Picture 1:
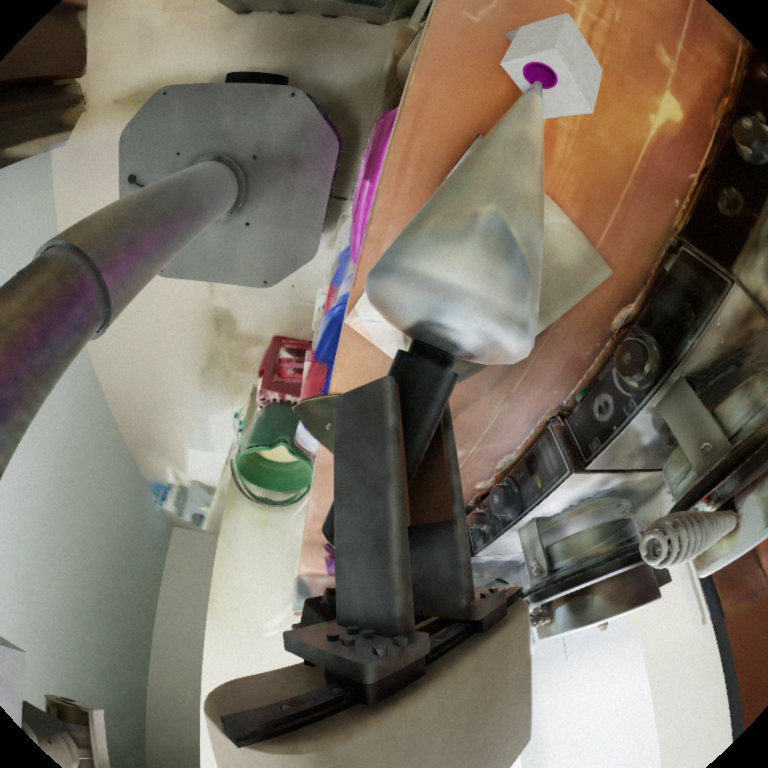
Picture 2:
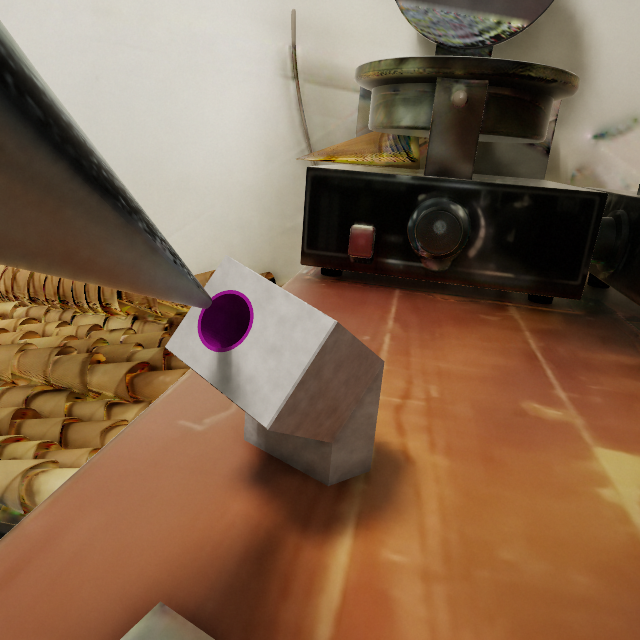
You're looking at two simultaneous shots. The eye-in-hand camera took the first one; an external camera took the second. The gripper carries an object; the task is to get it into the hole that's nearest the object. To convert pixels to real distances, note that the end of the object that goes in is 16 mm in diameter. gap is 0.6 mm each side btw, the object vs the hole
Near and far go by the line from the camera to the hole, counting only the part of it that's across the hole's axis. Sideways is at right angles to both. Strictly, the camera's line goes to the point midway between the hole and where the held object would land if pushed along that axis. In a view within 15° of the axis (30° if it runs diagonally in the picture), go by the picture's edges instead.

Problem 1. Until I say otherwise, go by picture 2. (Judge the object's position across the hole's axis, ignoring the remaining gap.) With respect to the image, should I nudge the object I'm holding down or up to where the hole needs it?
down
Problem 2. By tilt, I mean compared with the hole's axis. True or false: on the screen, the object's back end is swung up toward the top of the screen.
True
